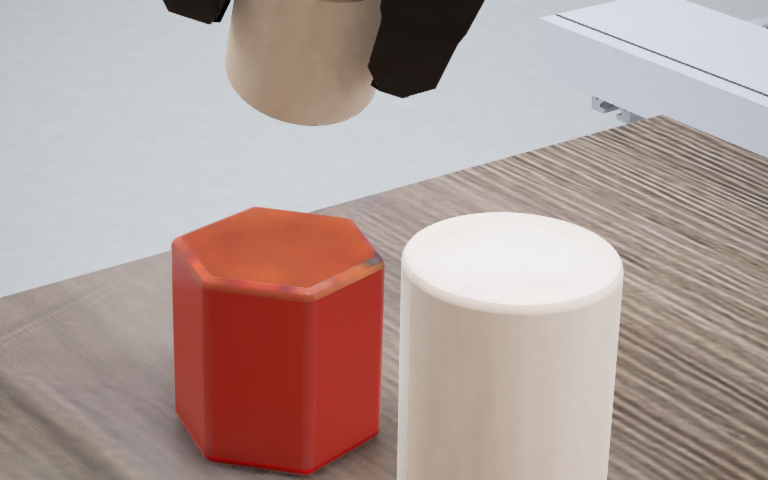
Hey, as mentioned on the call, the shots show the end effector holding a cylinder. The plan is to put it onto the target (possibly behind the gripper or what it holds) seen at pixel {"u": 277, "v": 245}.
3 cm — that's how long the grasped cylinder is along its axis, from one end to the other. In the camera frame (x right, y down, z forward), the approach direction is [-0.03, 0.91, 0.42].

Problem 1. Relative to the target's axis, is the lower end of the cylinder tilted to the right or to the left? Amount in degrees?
left, 8.6°
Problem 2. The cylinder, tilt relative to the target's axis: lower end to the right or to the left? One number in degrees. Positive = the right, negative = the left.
-8.6
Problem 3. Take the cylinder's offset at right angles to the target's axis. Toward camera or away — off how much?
1.3 mm toward the camera.
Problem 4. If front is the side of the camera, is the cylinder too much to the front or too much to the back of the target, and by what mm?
Too much to the front, 1.3 mm.
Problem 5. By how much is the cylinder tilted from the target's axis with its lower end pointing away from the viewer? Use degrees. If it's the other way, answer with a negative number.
23.0
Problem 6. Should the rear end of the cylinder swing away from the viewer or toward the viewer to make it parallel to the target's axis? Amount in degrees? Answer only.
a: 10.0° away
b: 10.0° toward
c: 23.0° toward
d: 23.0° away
d
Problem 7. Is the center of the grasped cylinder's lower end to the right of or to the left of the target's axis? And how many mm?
right, 4.4 mm
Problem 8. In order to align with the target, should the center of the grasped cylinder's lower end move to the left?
yes
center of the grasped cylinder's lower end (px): [300, 73]
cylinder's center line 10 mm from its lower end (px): [309, 33]
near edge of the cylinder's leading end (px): [295, 126]
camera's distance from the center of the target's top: 35.4 cm
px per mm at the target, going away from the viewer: 2.1
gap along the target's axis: 36.3 mm
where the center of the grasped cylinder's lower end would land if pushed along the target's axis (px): [299, 248]
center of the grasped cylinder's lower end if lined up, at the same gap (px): [277, 70]
